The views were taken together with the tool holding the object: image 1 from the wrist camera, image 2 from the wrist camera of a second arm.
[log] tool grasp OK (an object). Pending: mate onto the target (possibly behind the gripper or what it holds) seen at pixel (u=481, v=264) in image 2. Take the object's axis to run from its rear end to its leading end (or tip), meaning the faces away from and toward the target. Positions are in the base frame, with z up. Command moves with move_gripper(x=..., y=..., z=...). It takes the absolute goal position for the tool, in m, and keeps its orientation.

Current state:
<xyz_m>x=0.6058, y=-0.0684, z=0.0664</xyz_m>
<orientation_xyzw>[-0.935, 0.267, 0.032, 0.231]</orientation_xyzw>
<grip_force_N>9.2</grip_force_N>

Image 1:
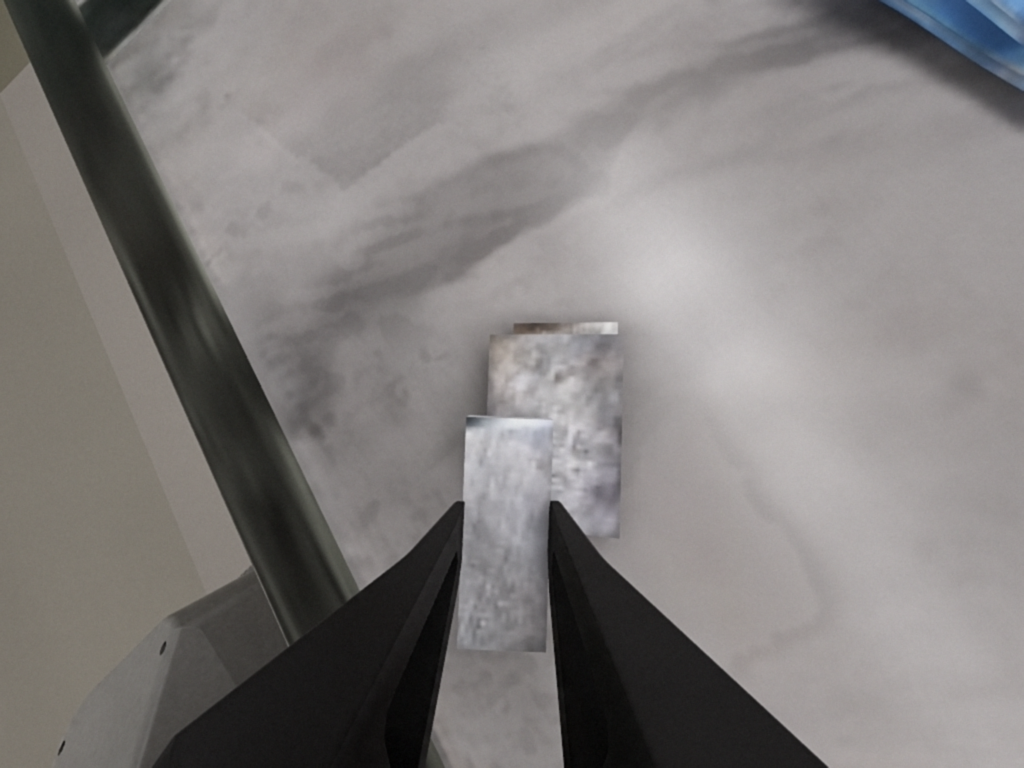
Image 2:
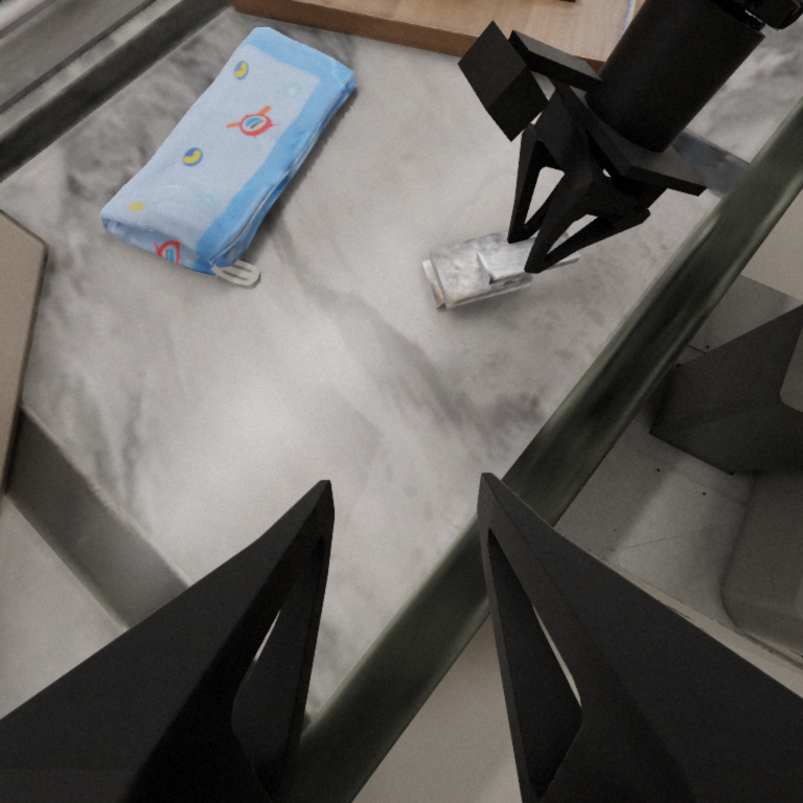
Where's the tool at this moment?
x=0.6058, y=-0.0684, z=0.0664
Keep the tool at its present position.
move_gripper(x=0.6058, y=-0.0684, z=0.0664)
